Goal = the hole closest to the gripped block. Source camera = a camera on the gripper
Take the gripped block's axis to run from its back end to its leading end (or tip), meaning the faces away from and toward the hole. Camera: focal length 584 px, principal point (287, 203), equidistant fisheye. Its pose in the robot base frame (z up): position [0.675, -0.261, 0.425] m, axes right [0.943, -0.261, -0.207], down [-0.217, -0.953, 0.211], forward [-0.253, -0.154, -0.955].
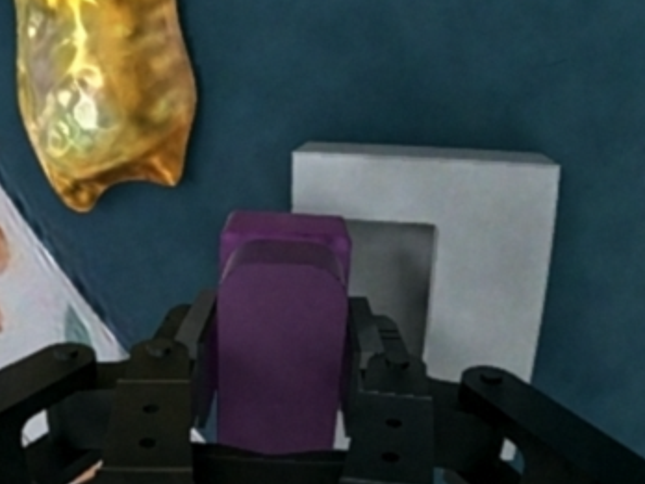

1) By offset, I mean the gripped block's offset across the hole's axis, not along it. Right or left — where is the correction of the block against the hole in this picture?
Right
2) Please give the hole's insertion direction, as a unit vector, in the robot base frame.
[0.00, 0.00, -1.00]
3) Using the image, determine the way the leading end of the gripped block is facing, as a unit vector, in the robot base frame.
[-0.18, 0.06, -0.98]
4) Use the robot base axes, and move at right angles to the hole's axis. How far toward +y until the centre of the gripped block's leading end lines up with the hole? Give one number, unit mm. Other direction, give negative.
-11.2
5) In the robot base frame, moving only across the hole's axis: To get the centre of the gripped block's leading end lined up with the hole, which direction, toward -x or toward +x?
+x
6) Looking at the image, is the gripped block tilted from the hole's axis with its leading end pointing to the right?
no
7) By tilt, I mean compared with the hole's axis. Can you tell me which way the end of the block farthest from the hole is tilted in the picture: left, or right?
Right
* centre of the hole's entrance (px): (376, 324)
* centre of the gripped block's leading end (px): (282, 320)
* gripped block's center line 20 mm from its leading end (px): (280, 352)
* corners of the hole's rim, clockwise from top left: (326, 217), (439, 224), (419, 417), (320, 409)
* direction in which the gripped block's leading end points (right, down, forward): [0.02, -0.23, 0.97]
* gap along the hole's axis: 11.8 mm
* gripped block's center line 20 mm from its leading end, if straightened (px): (265, 351)
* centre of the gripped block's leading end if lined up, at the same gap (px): (373, 341)
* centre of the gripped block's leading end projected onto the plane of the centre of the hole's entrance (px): (290, 304)
